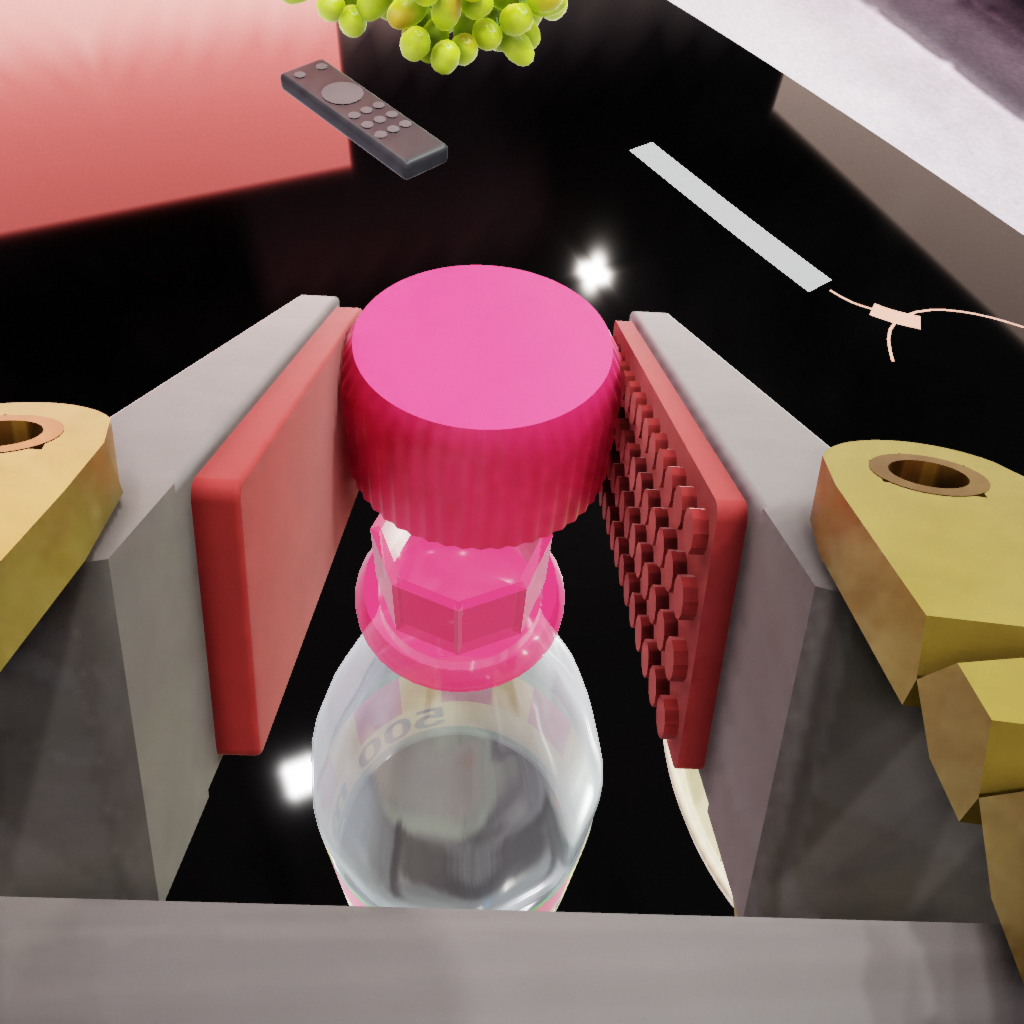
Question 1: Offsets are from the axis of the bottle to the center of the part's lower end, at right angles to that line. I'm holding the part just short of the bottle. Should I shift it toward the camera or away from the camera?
I should shift it away from the camera.

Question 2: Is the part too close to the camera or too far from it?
Too close

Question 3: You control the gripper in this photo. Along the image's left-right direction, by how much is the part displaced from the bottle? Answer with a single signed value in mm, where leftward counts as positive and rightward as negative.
-1.9 mm

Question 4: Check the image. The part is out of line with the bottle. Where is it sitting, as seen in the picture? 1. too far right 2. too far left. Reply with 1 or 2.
1

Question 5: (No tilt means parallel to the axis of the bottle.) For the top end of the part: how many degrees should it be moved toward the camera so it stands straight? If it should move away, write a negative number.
+5°
